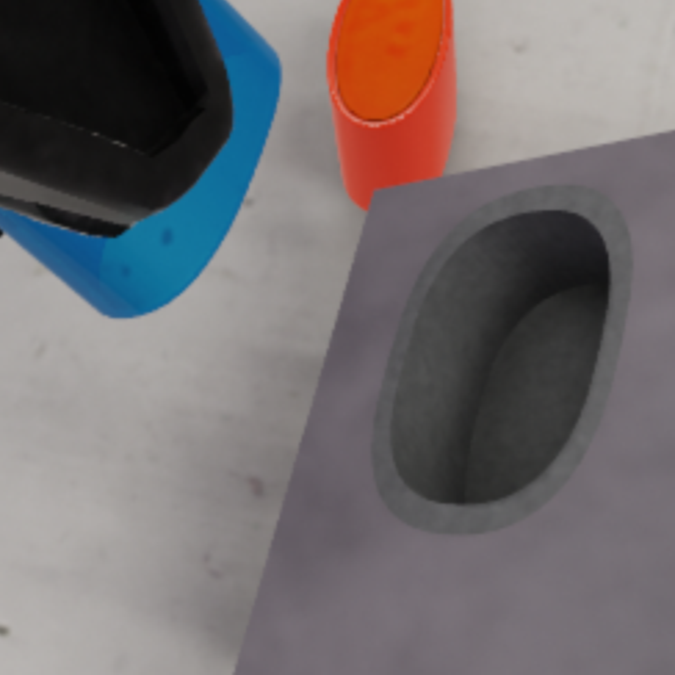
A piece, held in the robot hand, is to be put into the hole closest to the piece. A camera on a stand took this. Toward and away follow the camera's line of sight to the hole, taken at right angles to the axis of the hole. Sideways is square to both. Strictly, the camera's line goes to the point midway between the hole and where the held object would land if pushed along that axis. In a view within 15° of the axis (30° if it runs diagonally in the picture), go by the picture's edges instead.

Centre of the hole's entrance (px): (496, 351)
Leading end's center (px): (185, 177)
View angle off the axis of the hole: 43 degrees
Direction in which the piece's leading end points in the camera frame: [0.65, 0.49, 0.59]
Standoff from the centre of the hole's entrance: 40.8 mm
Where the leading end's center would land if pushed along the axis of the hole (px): (450, 402)

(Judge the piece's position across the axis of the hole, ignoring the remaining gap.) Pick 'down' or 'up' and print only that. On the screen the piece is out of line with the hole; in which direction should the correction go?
up

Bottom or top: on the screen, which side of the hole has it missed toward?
bottom

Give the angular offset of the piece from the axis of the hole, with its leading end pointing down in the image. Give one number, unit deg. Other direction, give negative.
2

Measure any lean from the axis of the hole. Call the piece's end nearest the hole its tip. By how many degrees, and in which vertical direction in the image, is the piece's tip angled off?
2° down
